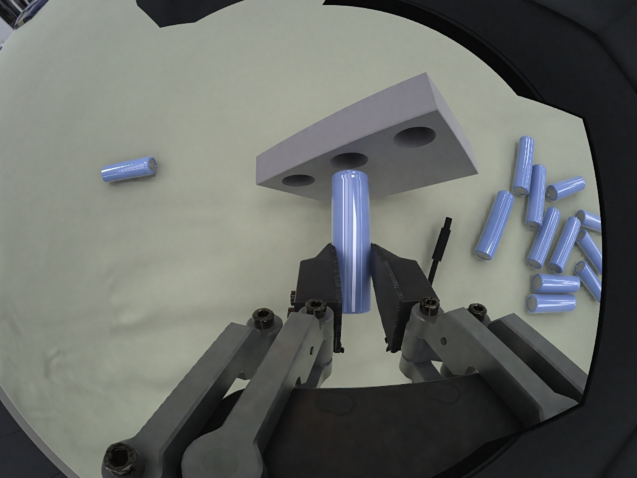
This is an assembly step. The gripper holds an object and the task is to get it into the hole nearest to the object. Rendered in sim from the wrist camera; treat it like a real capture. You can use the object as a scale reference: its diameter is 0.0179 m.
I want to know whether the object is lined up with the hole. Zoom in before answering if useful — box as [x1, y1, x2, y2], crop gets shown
[200, 90, 430, 320]
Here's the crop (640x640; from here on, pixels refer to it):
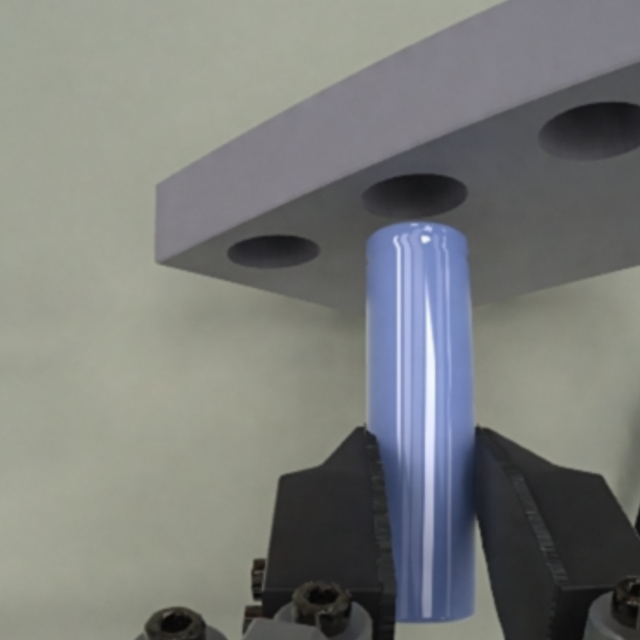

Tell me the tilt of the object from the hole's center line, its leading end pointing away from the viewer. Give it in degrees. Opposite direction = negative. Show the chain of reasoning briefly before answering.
If it were straight, the object would be seen about 69° from end-on
It's seen about 68° from end-on
Its rear end leans 69 - 68 = 1° toward the viewer, so its leading end points away from the viewer
Answer: 1

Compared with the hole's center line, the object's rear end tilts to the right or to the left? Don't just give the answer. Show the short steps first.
Leading end at [416, 238]
50 mm back along its center line: [421, 527]
If it were straight, that would be at [440, 526]
The difference has a component of 18.8 px to the left
At about 6.07 px/mm, that's 18.8 / 6.07 = 3.1 mm
Its rear end leans asin(3.1 / 50) = 4° that way, so its leading end points to the right
Answer: left

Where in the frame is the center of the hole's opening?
[414, 197]

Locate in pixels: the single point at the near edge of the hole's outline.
[411, 174]

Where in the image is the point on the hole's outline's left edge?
[360, 203]

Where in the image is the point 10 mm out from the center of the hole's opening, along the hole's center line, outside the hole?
[419, 249]

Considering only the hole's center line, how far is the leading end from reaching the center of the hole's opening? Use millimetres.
7.9 mm

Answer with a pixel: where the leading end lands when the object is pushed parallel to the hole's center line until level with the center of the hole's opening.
[412, 198]
